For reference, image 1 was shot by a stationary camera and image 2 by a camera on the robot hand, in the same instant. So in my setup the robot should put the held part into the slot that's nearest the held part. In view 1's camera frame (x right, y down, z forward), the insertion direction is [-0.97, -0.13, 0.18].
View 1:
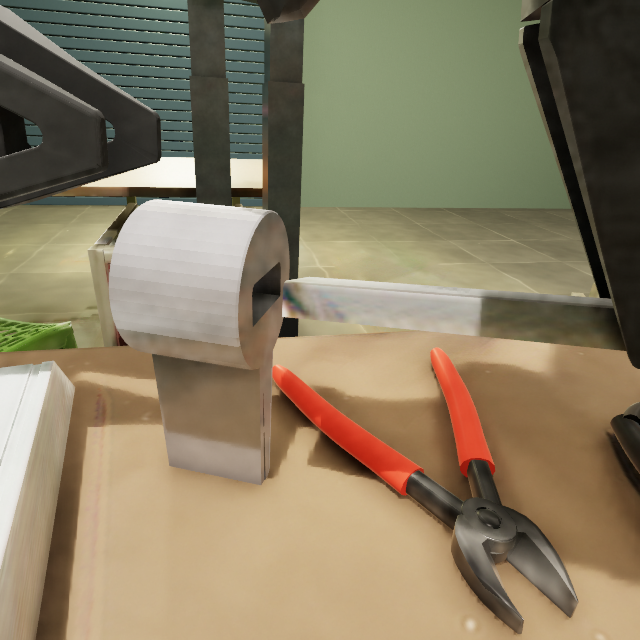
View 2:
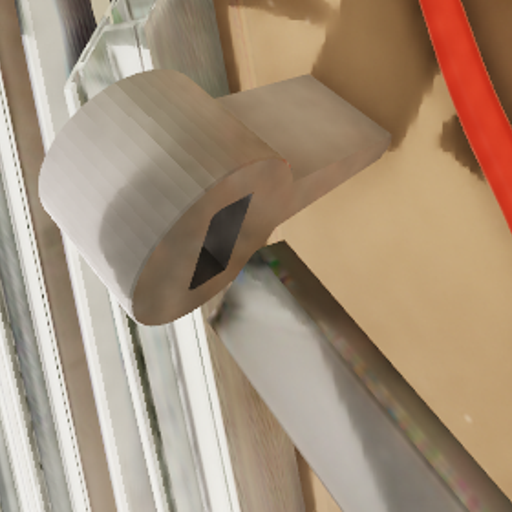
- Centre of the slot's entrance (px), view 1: (267, 291)
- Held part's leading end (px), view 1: (297, 295)
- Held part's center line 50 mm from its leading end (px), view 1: (469, 309)
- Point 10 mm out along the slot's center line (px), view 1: (298, 295)
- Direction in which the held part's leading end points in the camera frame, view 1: [-0.96, -0.09, 0.27]
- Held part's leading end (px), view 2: (243, 281)
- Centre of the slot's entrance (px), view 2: (219, 243)
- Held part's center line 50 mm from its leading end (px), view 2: (406, 490)
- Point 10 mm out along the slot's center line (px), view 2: (248, 273)
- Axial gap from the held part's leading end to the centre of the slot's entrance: 10 mm
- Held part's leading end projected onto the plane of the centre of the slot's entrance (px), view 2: (214, 251)
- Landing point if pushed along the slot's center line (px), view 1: (265, 290)
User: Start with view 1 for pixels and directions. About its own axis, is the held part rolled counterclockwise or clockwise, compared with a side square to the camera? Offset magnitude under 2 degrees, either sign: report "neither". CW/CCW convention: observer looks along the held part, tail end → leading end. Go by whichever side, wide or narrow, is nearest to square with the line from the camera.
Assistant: Counterclockwise
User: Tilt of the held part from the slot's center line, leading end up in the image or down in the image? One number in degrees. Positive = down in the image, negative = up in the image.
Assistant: 2.4
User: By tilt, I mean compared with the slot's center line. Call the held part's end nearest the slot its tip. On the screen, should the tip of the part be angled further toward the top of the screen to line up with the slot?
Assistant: Yes
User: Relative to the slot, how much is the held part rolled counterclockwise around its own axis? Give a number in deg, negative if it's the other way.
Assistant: -14.2
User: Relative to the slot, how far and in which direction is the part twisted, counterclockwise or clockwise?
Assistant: It's twisted 14.2° clockwise.
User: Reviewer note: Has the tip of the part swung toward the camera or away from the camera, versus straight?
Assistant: The tip has swung 4.9° away from the camera.
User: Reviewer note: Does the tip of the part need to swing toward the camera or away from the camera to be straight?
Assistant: The tip needs to swing 4.9° toward the camera.
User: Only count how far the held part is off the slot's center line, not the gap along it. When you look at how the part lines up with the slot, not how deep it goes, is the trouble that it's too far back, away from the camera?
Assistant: No
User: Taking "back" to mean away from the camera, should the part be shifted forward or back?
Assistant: back
